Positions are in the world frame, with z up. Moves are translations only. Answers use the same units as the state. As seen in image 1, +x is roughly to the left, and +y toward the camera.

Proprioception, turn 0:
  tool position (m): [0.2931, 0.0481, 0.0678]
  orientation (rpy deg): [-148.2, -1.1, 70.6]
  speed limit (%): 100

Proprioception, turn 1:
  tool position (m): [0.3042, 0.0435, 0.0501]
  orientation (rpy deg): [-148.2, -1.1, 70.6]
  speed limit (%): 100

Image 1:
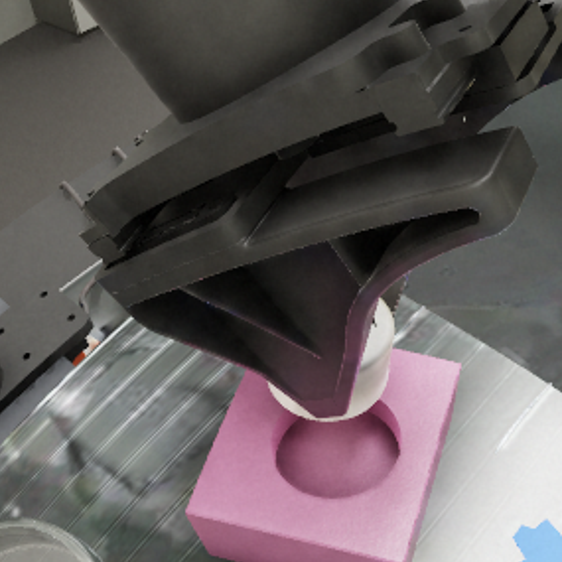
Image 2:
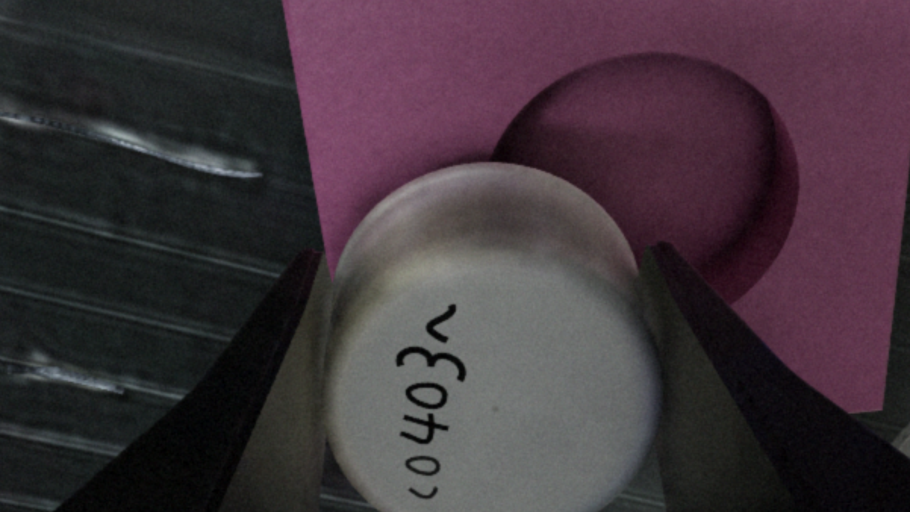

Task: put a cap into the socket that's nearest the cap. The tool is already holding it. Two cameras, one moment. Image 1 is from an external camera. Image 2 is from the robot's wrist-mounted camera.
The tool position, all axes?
[0.3042, 0.0435, 0.0501]

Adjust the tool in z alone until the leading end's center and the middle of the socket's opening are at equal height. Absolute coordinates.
[0.3042, 0.0435, 0.0433]
